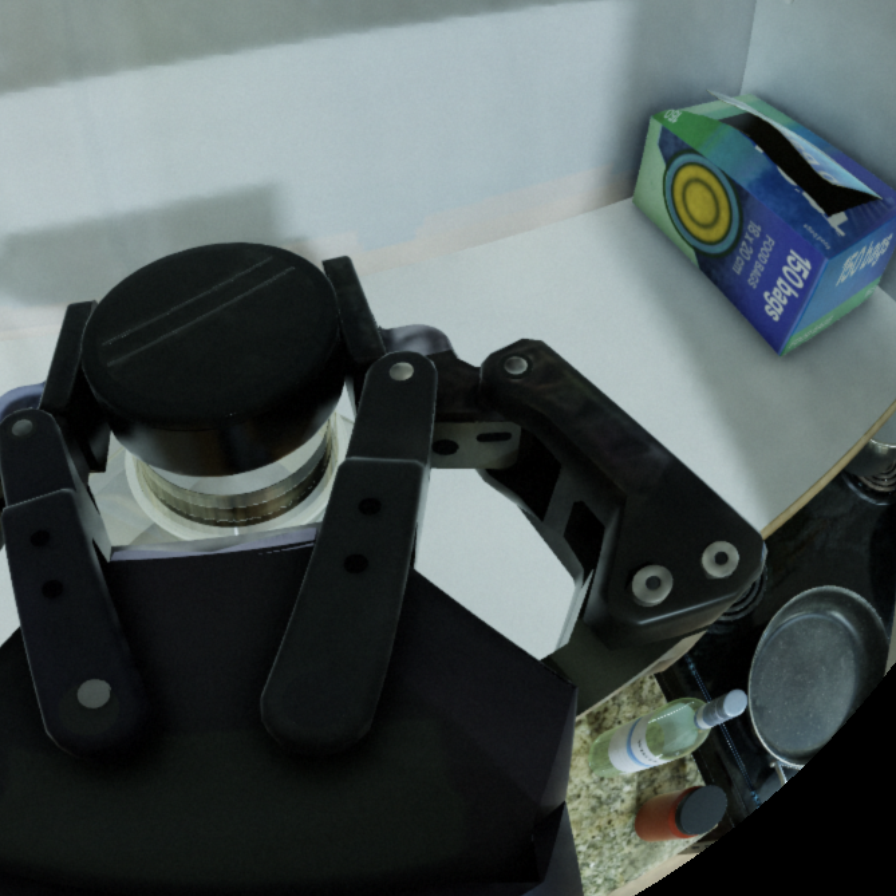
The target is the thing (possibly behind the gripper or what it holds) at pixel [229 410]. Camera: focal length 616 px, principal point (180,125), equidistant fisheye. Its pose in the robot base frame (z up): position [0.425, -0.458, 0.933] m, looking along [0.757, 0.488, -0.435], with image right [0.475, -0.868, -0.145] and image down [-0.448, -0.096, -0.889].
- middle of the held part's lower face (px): (222,378)
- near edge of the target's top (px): (244,499)
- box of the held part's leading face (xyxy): [105, 300, 345, 479]
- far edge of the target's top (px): (217,338)
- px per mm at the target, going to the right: 4.3
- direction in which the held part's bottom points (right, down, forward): [0.22, 0.90, 0.38]
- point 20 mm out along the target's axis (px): (220,354)
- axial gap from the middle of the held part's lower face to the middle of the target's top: 9.2 mm
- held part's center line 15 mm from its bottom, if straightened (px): (215,333)
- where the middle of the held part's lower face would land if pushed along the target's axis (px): (226,403)

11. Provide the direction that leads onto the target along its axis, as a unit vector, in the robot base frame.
[0.00, 0.00, -1.00]

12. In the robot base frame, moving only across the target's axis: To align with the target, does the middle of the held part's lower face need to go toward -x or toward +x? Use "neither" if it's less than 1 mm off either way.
-x

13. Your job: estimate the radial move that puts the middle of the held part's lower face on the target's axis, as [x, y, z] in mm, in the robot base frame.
[-1.9, -1.6, 0.0]

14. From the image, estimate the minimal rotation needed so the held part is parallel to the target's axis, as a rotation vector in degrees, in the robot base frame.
[5, 0, 0]

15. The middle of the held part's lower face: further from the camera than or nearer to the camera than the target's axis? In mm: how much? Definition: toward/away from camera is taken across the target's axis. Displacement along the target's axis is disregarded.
further, 2.5 mm

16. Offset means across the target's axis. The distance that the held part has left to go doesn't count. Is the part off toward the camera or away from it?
away

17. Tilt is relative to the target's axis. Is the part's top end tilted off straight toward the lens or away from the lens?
Away from the lens, 3 degrees.

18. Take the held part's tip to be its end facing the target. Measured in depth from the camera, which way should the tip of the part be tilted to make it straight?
Away from the camera

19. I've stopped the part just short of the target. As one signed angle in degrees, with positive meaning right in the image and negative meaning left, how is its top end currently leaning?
-4°

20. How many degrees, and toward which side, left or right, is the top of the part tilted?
4 degrees, left
